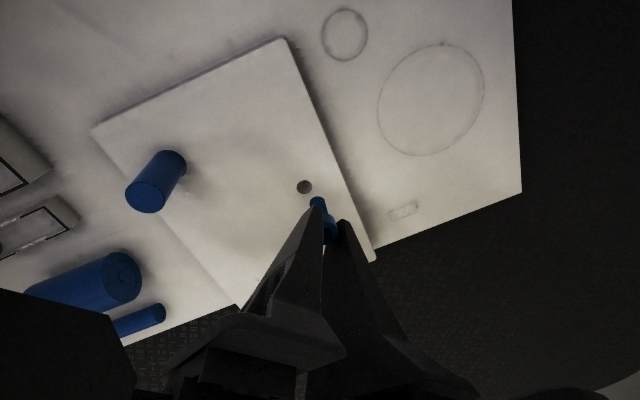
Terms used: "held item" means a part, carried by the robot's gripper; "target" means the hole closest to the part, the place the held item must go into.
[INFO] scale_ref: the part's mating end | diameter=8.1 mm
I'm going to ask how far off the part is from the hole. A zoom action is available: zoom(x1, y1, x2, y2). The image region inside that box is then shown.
zoom(250, 150, 350, 250)
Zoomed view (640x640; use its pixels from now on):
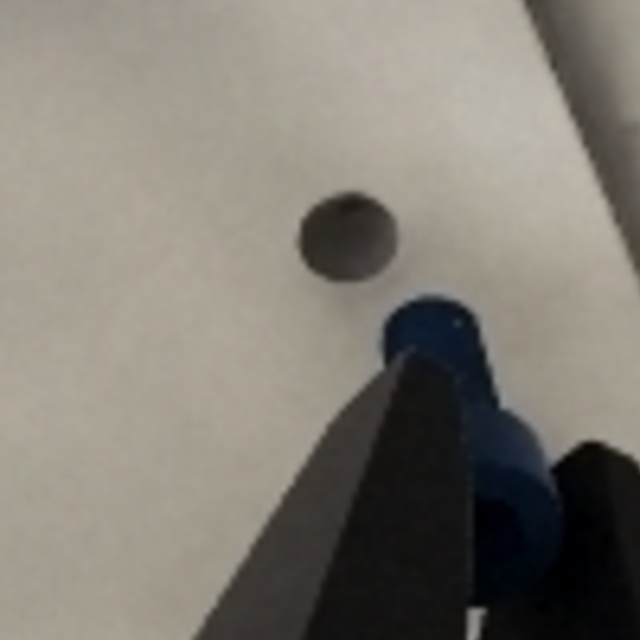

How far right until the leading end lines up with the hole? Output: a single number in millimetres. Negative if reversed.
-5.3

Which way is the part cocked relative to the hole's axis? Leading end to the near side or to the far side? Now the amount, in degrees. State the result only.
far side, 1°

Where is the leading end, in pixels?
(429, 336)

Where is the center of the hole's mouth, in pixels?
(349, 239)

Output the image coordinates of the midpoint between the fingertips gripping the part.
(469, 434)

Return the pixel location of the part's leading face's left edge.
(380, 345)

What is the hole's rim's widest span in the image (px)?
100 px

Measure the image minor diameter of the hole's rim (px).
87 px

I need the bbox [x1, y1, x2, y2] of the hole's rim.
[299, 195, 398, 282]

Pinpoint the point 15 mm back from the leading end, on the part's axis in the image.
(452, 436)

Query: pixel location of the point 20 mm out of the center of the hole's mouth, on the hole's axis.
(367, 356)

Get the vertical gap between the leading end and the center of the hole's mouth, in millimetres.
21.4 mm

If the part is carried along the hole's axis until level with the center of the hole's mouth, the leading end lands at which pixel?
(404, 212)

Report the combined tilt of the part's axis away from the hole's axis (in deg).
1°
